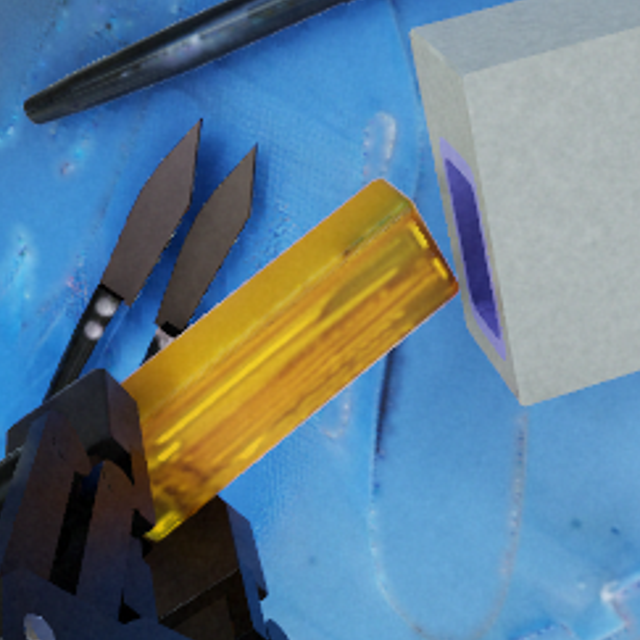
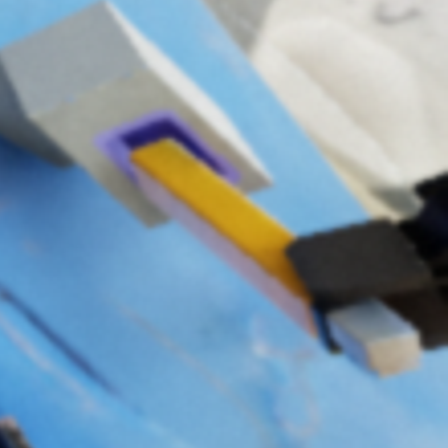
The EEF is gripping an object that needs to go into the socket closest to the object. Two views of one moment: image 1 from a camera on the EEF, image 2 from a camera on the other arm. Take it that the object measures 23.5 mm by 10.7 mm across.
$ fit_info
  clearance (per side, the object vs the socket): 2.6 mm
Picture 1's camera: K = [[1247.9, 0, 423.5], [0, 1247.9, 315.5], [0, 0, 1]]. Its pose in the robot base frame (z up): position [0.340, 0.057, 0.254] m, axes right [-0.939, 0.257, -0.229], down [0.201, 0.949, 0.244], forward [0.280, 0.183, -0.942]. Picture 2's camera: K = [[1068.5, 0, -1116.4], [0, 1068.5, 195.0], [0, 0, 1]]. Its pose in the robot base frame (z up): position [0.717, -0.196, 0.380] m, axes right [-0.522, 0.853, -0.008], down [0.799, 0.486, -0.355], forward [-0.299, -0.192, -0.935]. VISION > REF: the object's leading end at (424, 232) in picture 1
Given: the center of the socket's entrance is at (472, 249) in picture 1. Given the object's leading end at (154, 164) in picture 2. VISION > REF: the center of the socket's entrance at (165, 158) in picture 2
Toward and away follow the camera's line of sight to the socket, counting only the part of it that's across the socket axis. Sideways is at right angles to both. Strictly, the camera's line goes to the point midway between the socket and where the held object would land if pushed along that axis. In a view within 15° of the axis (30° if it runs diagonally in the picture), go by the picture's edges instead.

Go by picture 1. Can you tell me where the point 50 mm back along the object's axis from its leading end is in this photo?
(181, 430)
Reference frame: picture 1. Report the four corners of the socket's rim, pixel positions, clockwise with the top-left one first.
(443, 154), (472, 185), (501, 344), (472, 305)
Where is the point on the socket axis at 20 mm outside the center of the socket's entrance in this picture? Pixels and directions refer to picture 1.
(356, 283)
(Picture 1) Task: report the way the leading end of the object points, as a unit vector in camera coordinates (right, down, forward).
[0.76, -0.63, 0.14]
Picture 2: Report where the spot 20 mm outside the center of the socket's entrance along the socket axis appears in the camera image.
(187, 193)
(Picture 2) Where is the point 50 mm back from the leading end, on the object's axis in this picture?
(291, 276)
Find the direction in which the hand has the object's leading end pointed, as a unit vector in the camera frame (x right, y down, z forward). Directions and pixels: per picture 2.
[0.10, -0.66, 0.74]
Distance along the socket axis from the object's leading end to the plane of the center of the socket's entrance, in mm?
7 mm
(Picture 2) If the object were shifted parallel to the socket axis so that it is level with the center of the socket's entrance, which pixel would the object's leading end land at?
(147, 152)
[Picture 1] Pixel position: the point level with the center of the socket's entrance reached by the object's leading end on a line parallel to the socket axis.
(464, 220)
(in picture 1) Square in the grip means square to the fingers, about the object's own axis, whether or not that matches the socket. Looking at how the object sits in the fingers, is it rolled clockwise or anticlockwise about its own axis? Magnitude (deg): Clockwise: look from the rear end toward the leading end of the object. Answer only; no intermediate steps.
Clockwise, 8°
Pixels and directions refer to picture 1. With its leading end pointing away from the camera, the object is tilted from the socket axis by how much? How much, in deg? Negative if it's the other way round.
1
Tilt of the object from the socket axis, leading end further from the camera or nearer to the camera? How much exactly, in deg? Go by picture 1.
Further, 1°
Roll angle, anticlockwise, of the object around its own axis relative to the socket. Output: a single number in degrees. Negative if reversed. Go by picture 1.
-13
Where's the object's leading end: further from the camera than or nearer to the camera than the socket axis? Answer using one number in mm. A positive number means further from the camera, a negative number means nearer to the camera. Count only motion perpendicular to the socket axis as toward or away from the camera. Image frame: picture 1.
0
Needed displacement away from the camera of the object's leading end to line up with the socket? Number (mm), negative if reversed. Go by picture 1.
0
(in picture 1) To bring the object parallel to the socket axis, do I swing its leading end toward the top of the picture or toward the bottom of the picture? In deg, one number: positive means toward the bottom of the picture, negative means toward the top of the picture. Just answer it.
23
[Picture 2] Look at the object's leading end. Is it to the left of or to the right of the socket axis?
Left
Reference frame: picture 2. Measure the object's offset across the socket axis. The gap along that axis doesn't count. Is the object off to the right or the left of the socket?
It's off to the left.
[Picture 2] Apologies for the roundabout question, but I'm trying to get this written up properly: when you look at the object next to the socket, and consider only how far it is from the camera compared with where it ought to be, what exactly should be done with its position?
Move it farther from the camera
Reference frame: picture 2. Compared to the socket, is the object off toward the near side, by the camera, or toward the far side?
Toward the near side, 4 mm.
